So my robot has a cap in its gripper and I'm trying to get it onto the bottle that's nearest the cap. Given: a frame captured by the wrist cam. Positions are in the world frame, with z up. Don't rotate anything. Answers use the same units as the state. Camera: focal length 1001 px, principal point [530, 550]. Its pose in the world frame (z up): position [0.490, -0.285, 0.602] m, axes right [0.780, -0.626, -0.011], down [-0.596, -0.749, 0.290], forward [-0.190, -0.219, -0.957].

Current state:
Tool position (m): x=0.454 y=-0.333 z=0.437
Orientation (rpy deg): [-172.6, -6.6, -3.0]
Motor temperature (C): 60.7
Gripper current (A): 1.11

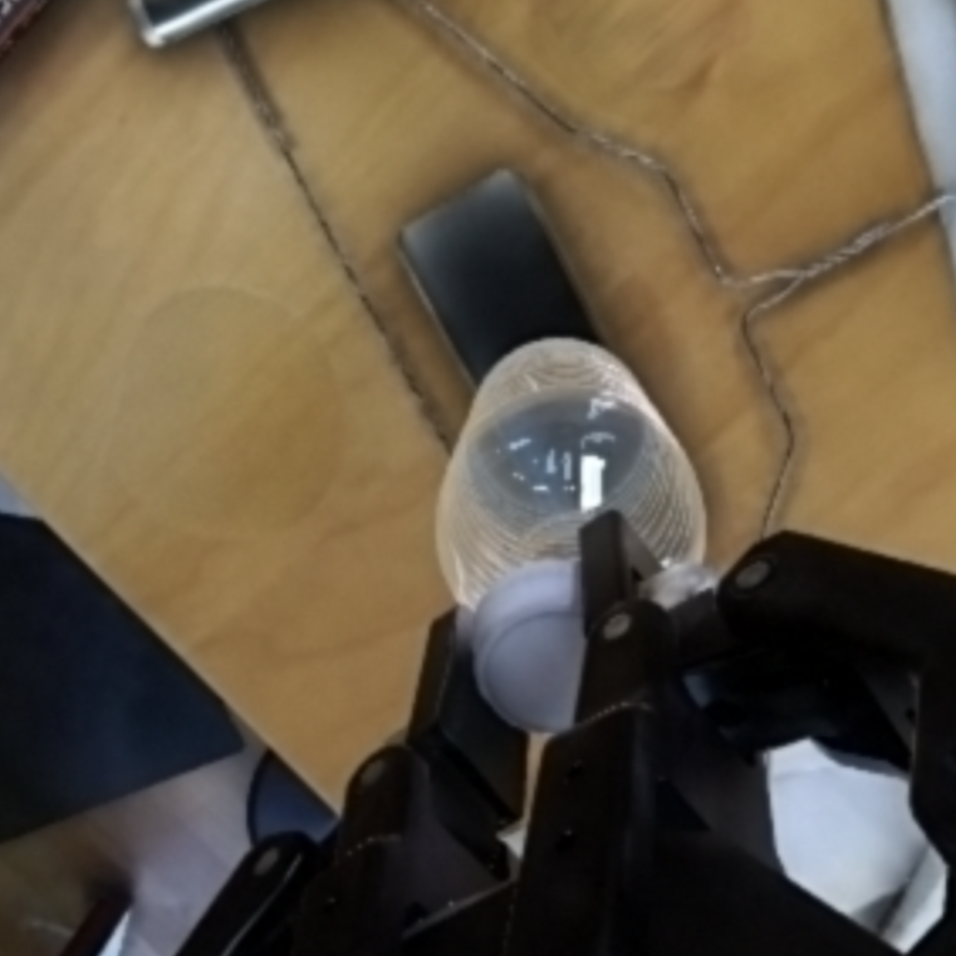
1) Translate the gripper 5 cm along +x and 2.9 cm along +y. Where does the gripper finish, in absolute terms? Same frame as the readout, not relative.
x=0.504 y=-0.304 z=0.437
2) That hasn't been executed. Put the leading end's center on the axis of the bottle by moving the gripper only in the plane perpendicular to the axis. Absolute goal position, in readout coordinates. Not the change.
x=0.457 y=-0.336 z=0.437
